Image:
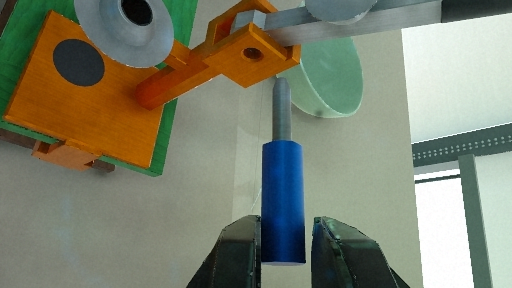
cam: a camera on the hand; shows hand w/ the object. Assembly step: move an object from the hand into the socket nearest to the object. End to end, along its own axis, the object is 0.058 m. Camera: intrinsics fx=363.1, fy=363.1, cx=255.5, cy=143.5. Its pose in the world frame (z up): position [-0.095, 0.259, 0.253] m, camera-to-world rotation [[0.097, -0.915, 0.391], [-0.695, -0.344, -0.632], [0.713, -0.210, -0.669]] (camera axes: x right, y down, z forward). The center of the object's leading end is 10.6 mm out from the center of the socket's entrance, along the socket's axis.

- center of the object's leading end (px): [281, 79]
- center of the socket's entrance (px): [252, 54]
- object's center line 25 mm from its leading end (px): [281, 149]
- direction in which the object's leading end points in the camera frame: [0.02, -0.92, 0.39]
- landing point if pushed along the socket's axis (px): [284, 53]

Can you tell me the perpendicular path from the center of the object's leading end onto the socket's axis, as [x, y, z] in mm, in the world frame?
[0.2, 5.9, -9.6]

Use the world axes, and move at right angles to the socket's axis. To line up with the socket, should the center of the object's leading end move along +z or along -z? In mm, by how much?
9.6 mm -z

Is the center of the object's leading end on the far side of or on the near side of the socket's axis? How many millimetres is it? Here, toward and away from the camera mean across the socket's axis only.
2.9 mm to the near side

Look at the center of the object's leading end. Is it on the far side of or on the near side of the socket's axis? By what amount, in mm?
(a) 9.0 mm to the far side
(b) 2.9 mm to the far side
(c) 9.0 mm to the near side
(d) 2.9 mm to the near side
d

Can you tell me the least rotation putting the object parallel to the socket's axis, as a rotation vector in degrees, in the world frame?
[0, -4, -3]

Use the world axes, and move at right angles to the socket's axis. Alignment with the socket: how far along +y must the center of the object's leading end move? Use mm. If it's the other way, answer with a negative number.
+5.9
